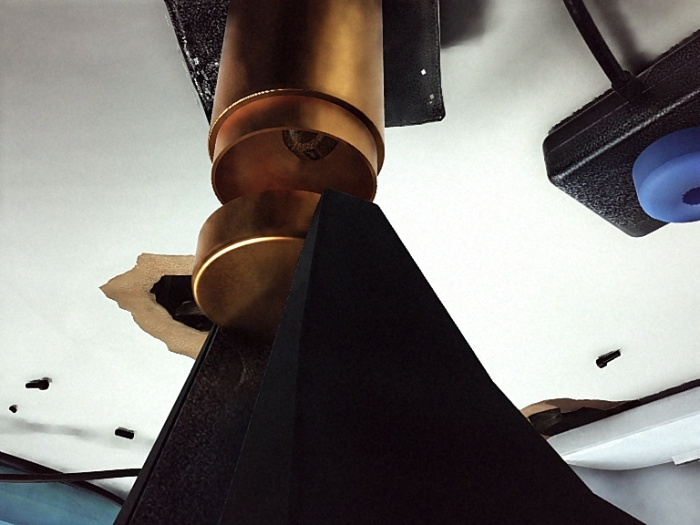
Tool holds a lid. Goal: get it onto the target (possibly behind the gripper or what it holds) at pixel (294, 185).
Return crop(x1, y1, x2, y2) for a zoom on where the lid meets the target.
crop(130, 20, 480, 370)
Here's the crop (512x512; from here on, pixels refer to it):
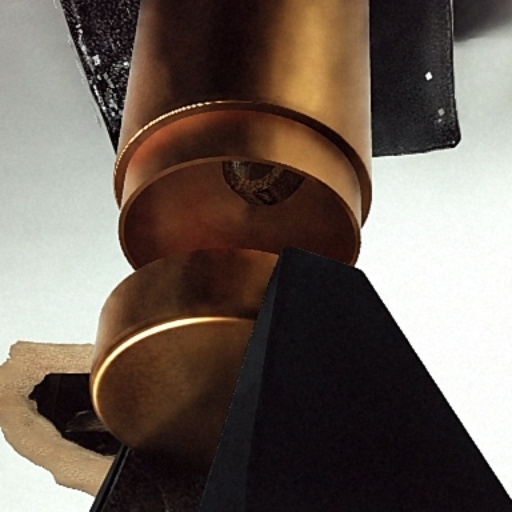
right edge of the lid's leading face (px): [365, 347]
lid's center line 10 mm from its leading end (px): [229, 404]
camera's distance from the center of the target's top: 14.5 cm
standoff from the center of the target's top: 10 mm
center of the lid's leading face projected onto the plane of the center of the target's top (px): [237, 275]

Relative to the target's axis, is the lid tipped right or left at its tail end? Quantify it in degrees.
0°

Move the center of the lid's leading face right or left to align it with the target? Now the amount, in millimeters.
0 mm

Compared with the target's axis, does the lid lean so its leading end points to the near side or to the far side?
far side

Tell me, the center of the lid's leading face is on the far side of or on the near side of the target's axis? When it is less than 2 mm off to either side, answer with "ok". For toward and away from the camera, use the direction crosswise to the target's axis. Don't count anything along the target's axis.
far side

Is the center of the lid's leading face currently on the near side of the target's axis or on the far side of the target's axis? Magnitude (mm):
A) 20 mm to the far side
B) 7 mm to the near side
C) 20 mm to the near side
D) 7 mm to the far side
D
